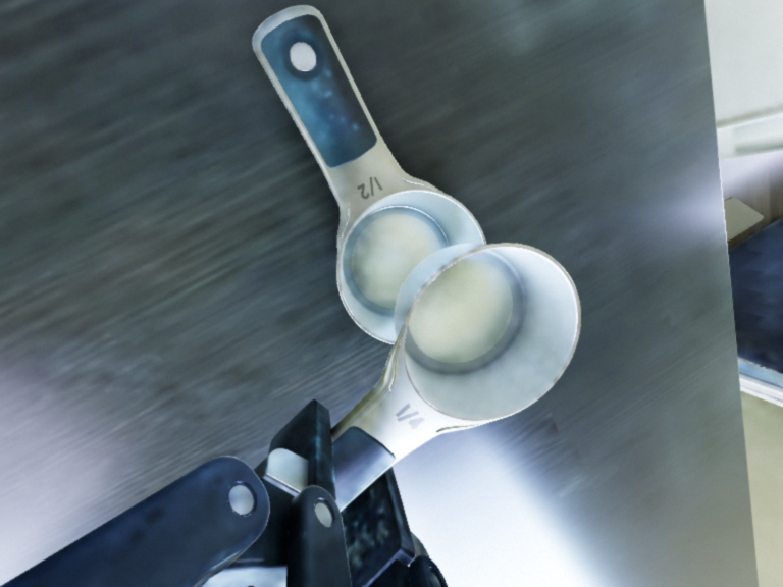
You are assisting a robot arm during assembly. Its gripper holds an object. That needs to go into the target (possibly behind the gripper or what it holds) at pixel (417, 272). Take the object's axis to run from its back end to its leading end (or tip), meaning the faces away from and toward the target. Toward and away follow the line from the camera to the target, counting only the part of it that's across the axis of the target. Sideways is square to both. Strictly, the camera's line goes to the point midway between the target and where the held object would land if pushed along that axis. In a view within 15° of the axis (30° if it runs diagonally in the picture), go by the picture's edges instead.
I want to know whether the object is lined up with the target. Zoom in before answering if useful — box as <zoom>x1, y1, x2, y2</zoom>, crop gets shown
<zoom>230, 80, 530, 380</zoom>
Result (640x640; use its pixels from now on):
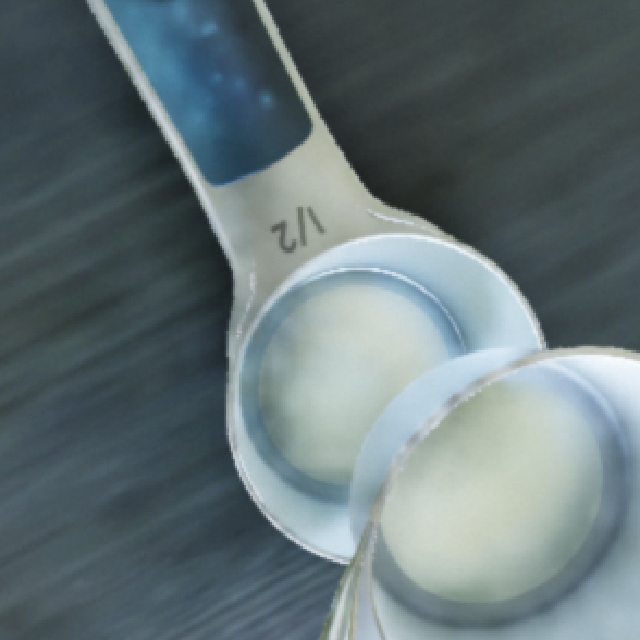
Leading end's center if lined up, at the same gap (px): [446, 431]
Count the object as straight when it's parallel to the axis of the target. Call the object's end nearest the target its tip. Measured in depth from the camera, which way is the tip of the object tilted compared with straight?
Away from the camera
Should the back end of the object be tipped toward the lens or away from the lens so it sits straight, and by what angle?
Away from the lens, 2.1°
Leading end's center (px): [492, 495]
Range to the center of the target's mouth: 13.2 cm
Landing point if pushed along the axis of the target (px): [438, 462]
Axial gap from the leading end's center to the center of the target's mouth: 25.9 mm
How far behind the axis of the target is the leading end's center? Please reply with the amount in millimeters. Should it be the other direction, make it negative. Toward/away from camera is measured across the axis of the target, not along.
14.2
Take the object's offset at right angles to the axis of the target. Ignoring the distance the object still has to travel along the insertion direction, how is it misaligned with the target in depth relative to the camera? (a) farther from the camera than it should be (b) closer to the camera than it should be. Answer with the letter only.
a
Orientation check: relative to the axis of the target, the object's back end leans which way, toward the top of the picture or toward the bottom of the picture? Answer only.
Down
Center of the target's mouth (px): [399, 409]
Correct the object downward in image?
No
